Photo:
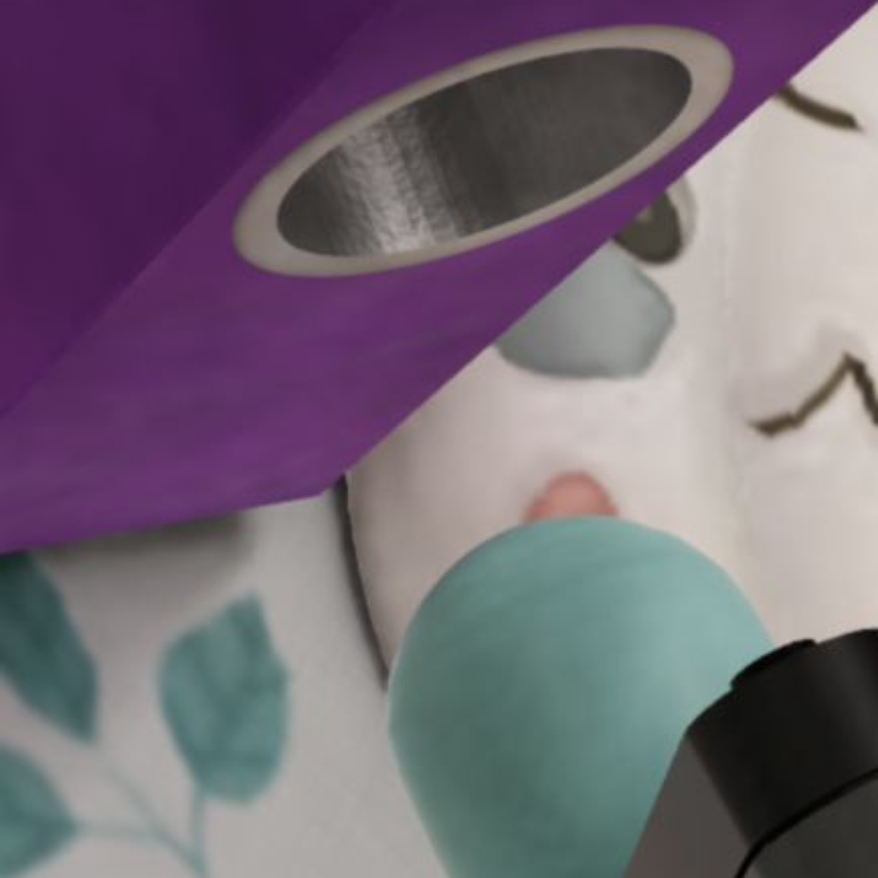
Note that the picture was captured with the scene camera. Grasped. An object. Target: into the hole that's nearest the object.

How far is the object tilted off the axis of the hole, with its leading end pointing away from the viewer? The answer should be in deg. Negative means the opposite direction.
6

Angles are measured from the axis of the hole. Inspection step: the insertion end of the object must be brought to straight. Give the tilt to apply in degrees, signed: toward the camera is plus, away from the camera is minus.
6°

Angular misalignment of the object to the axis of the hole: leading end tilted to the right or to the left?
left
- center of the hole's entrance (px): (487, 155)
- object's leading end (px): (500, 544)
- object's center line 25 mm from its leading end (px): (633, 801)
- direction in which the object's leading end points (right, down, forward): [-0.46, -0.82, 0.35]
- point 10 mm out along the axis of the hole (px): (528, 257)
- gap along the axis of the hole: 33.0 mm
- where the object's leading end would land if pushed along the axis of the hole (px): (365, 198)
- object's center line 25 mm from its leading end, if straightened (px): (607, 819)
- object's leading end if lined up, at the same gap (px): (624, 497)
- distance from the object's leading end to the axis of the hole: 11.2 mm
